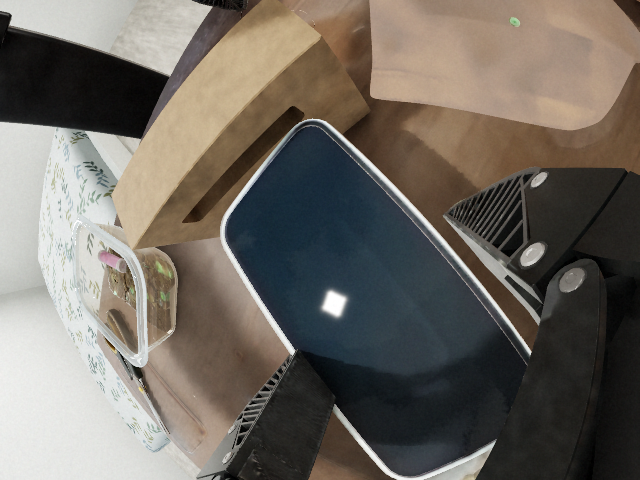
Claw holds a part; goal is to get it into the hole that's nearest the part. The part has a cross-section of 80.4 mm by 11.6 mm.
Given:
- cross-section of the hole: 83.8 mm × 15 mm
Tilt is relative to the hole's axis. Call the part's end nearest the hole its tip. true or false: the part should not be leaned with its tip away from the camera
true
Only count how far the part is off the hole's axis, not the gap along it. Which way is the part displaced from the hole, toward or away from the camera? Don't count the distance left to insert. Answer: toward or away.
away
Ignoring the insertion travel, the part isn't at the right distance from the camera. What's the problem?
It's too far from the camera.
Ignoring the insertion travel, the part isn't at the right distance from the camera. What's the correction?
Bring it closer to the camera.
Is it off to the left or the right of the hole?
right
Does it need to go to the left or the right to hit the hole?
left
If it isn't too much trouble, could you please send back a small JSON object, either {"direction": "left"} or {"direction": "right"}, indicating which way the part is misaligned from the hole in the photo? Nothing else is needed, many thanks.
{"direction": "right"}
